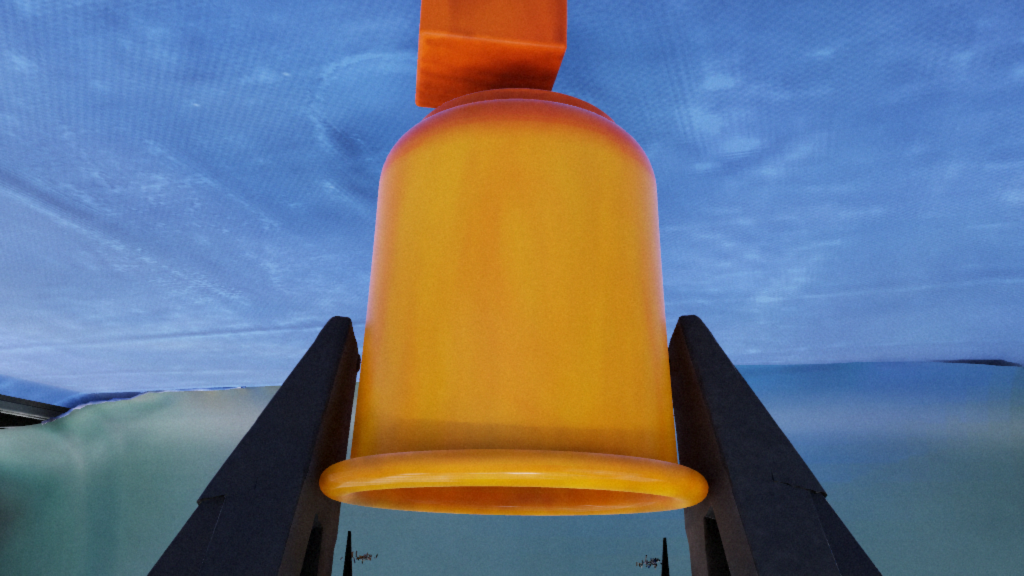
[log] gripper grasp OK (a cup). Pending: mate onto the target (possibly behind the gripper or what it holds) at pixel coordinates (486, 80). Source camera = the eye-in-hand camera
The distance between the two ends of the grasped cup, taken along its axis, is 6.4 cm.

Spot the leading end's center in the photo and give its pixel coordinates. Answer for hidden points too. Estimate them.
(518, 145)

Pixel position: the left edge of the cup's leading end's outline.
(414, 142)

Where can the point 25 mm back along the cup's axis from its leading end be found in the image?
(516, 272)

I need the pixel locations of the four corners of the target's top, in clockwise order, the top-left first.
(417, 32), (569, 48), (543, 121), (413, 108)

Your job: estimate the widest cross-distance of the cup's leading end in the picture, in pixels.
208

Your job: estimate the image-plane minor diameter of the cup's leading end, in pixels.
104

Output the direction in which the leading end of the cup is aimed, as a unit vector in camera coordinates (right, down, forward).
[0.02, -0.94, 0.33]

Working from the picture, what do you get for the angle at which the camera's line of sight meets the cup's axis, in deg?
61

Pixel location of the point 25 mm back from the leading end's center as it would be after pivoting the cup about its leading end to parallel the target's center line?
(515, 273)

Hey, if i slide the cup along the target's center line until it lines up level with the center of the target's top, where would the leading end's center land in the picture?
(519, 94)

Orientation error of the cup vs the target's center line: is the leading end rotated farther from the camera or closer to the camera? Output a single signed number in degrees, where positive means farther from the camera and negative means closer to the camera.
+2

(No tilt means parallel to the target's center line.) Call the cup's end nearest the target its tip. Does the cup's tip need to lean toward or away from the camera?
It needs to lean toward the camera.

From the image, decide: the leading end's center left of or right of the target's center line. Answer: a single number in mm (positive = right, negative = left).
+6.3

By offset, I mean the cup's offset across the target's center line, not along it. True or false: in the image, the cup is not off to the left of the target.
True

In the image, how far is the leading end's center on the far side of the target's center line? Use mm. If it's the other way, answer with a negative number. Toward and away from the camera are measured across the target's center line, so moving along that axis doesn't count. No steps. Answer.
+4.2

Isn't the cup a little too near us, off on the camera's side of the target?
No

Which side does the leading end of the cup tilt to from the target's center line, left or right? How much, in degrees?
0°
